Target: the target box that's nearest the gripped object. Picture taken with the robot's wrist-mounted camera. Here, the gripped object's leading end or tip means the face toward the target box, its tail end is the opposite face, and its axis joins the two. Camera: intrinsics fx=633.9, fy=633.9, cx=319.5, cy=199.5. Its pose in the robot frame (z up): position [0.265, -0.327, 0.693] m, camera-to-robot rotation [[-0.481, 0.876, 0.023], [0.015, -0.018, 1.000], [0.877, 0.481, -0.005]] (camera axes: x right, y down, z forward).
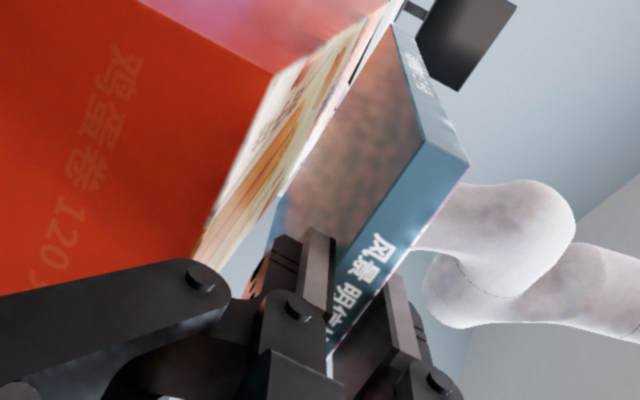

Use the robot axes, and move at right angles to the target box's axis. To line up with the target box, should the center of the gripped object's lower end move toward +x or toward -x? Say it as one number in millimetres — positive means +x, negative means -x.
-16.3
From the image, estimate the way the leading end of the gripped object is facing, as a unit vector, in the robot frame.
[-0.01, -0.17, -0.99]
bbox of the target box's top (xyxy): [127, 0, 390, 395]
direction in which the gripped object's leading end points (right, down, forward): [-0.86, -0.48, -0.17]
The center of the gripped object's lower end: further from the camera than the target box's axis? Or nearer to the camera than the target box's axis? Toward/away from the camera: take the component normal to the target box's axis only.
nearer
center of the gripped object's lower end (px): [320, 185]
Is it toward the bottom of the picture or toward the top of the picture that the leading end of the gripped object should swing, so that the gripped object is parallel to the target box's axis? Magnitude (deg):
1° down
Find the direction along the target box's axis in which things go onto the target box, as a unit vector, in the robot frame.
[0.00, 0.00, -1.00]
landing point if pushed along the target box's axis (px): [279, 162]
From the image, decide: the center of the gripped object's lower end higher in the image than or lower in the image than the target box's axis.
lower
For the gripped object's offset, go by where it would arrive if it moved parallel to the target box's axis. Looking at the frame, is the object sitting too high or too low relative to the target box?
Too low
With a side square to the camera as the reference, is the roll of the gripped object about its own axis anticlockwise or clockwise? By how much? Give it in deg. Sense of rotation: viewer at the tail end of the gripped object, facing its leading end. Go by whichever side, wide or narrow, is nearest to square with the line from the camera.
21° anticlockwise
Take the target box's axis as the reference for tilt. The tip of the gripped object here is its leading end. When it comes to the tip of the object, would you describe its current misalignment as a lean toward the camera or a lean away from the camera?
Toward
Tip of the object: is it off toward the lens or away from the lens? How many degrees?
Toward the lens, 10°
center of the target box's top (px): [306, 127]
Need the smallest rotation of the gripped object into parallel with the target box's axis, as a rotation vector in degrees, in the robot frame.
[10, -1, 0]
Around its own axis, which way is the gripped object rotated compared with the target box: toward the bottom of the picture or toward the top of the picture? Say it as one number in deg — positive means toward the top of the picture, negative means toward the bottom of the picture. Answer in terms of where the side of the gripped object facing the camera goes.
1
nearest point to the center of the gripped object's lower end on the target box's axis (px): [342, 148]
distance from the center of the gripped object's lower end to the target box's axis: 33.1 mm
